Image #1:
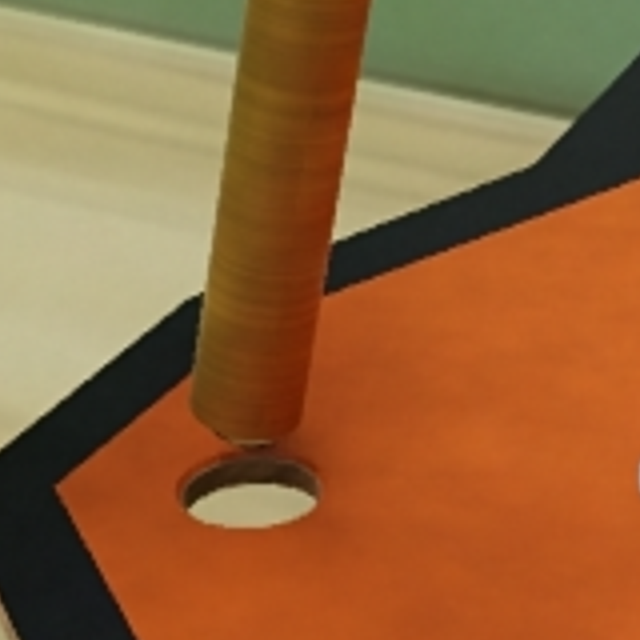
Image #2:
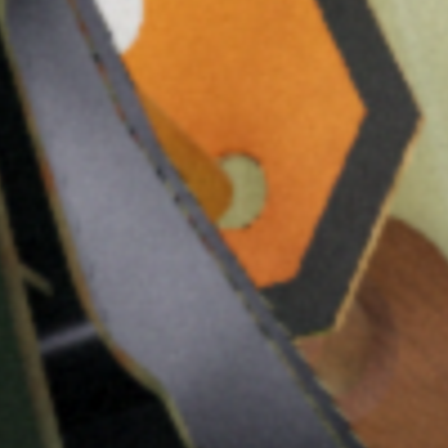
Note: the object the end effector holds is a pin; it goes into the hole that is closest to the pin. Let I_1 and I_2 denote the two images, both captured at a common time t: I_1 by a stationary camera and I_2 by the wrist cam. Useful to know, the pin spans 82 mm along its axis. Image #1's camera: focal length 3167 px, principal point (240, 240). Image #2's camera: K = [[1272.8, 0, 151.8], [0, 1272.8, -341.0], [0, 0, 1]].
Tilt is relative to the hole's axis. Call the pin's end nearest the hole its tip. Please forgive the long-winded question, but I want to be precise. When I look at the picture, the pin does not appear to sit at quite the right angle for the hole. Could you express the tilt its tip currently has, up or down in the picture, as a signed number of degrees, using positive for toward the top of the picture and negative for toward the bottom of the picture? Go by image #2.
-9°
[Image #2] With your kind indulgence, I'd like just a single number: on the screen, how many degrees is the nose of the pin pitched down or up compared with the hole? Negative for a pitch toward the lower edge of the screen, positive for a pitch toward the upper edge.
-9°
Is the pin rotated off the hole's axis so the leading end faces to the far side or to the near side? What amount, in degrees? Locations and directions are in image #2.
Near side, 8°
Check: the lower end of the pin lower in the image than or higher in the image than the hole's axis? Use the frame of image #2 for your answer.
Lower
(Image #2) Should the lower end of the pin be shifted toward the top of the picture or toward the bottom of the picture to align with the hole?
Up
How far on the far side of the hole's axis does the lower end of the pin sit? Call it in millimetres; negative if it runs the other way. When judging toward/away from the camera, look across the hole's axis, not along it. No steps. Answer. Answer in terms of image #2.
+0.4
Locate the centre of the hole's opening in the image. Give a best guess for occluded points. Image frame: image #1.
(251, 487)
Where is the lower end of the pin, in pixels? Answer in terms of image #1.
(243, 424)
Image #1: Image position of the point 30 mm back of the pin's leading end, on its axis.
(300, 49)
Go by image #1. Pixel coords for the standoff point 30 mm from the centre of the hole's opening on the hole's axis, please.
(223, 94)
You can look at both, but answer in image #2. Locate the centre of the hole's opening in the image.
(231, 190)
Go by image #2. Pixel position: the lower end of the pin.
(211, 200)
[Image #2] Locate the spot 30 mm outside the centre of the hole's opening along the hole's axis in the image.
(135, 137)
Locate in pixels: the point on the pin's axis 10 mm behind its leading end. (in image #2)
(177, 168)
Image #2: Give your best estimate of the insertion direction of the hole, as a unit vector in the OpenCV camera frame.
[0.43, 0.52, 0.74]
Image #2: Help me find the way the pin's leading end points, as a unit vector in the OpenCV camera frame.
[0.46, 0.66, 0.59]
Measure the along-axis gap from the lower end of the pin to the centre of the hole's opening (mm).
3.8 mm
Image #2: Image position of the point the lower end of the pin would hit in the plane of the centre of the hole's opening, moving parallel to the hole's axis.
(222, 205)
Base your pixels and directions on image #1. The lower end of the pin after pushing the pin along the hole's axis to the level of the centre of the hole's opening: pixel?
(246, 471)
